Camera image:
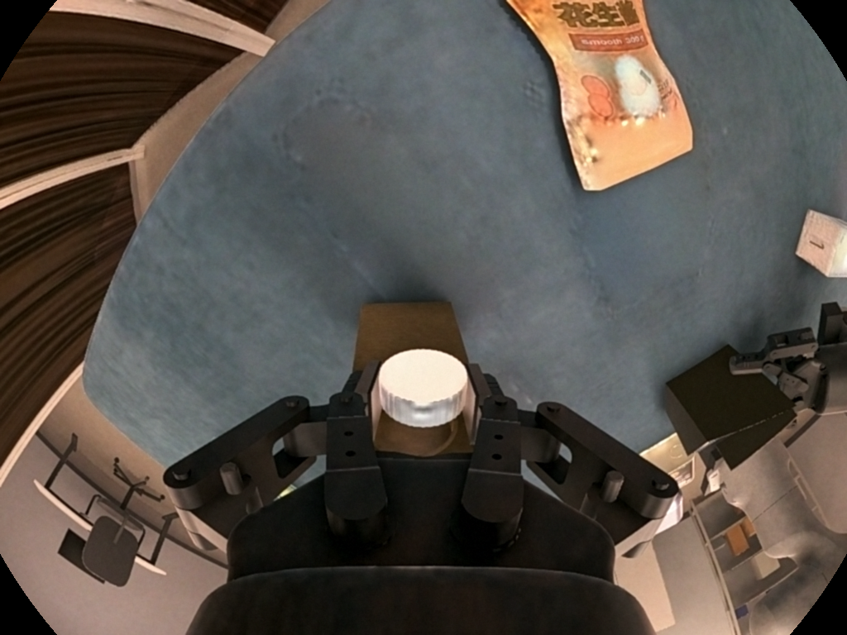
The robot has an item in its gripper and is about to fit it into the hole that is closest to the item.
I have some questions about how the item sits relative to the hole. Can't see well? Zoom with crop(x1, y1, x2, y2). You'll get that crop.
crop(340, 330, 510, 500)
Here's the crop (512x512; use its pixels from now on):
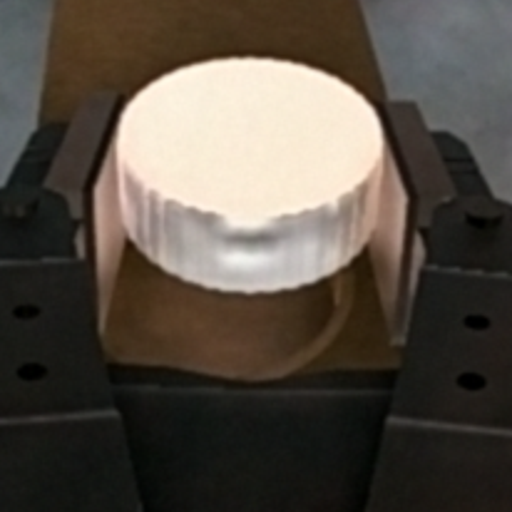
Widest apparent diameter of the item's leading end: 256 px
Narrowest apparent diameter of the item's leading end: 168 px
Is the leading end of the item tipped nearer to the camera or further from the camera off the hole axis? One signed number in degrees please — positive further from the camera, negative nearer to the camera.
-5
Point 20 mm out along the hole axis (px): (213, 185)
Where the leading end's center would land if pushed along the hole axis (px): (247, 252)
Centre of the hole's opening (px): (214, 274)
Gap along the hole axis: 11.9 mm
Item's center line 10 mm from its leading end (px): (250, 150)
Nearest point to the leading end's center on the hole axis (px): (213, 223)
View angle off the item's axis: 49°
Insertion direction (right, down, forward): [-0.02, 0.84, 0.54]
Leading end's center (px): (249, 201)
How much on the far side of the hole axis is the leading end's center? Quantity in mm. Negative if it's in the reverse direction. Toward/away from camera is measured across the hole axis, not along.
4.7
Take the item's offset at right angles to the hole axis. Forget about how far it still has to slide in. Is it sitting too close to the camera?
No
